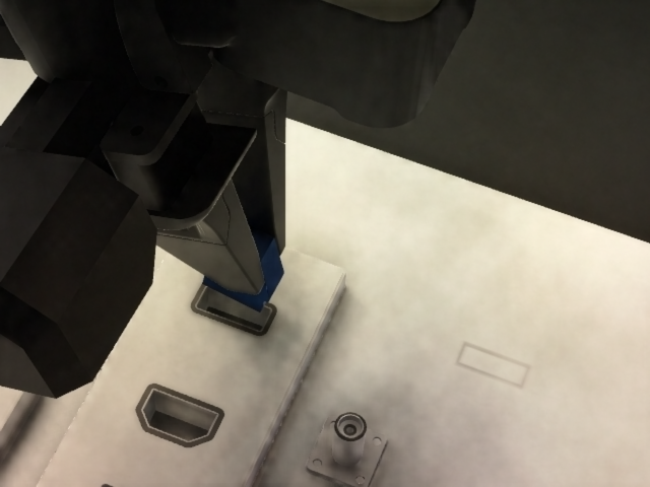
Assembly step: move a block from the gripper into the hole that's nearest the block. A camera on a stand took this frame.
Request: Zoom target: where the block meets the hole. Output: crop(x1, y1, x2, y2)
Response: crop(160, 240, 290, 370)
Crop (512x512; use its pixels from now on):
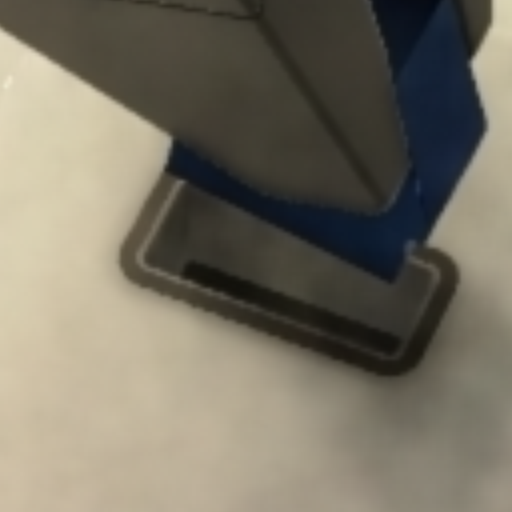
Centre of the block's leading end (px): (298,192)
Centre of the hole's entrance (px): (289,267)
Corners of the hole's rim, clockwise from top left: (185,179), (436,272), (394,356), (141,262)
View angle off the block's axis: 31°

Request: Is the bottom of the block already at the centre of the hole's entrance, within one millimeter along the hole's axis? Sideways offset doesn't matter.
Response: No
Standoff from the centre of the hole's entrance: 5.2 mm
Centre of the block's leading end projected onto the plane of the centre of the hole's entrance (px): (299,230)

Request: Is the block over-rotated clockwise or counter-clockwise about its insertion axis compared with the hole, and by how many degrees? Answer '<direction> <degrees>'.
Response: clockwise 2

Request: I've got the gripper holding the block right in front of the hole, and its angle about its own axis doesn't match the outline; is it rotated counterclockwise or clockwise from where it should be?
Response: It's rotated 2° clockwise from where it should be.

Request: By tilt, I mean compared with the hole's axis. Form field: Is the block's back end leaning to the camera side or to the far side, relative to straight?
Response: The back end leans 3° to the camera side.

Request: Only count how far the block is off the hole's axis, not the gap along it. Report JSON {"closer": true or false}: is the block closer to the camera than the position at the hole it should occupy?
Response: {"closer": false}

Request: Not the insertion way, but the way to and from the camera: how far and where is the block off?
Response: 3.0 mm too far from the camera
